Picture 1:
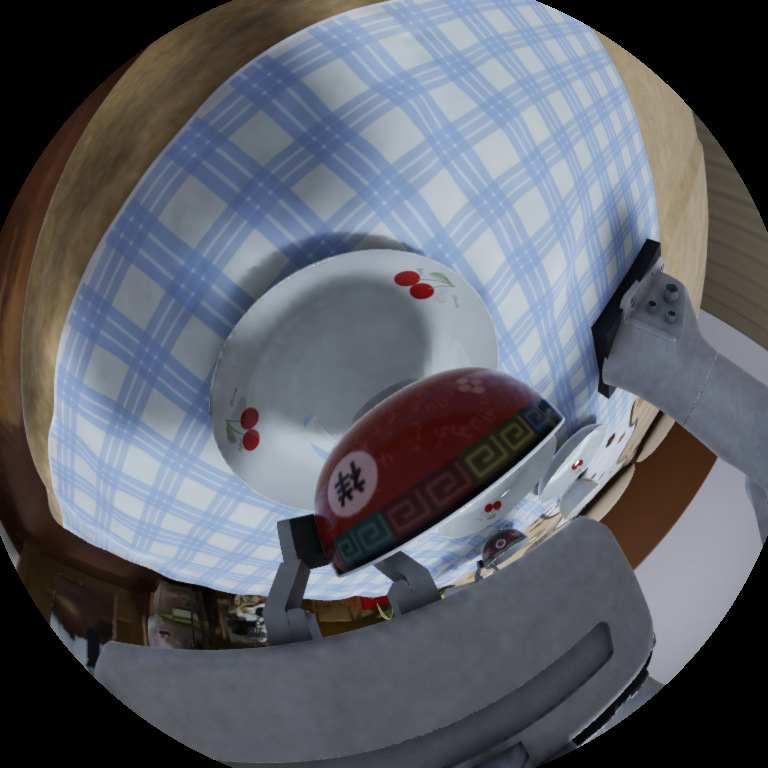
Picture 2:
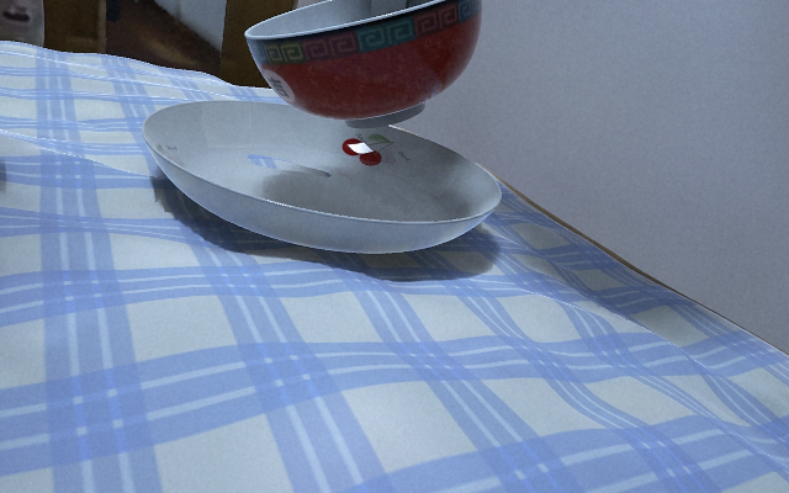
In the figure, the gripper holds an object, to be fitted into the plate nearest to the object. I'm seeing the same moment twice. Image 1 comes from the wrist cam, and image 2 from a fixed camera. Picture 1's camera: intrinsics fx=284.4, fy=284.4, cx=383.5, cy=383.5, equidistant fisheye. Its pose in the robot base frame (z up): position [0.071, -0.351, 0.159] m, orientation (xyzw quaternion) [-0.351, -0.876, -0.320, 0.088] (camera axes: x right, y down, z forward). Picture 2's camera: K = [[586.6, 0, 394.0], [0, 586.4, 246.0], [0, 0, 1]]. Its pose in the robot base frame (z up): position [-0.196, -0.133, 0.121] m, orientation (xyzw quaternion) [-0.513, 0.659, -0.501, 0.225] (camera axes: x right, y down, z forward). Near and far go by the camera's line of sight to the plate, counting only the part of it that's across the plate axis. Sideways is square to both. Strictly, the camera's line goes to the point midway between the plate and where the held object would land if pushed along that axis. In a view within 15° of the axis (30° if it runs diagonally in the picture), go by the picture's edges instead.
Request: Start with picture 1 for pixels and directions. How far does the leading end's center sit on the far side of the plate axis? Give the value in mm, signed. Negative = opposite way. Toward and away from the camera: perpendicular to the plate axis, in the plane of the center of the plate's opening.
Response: -23.2
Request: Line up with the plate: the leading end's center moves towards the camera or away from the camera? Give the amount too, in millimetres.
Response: 23.2 mm away
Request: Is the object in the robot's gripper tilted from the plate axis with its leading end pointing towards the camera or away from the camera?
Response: Towards
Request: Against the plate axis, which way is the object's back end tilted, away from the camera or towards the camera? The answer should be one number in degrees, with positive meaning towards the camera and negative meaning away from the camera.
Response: -25
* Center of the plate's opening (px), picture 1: (375, 415)
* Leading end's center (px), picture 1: (389, 409)
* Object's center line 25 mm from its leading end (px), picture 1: (418, 451)
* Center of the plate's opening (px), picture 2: (331, 149)
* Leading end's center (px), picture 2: (385, 113)
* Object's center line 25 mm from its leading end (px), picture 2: (374, 65)
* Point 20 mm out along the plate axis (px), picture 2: (338, 113)
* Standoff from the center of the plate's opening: 26.0 mm
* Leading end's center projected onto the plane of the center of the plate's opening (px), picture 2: (375, 160)
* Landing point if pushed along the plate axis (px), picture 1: (370, 382)
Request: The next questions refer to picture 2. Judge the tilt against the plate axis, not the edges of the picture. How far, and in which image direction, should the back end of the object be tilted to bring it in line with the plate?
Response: 24° to the right
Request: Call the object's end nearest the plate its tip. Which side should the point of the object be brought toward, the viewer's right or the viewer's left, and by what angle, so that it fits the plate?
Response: The viewer's left, 24°
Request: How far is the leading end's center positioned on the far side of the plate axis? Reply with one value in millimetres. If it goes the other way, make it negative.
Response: -4.1
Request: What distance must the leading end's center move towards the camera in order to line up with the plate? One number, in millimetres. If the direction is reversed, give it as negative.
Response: -4.1
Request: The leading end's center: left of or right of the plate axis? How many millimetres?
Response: 24.2 mm right
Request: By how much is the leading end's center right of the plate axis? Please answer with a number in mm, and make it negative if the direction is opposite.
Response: 24.2
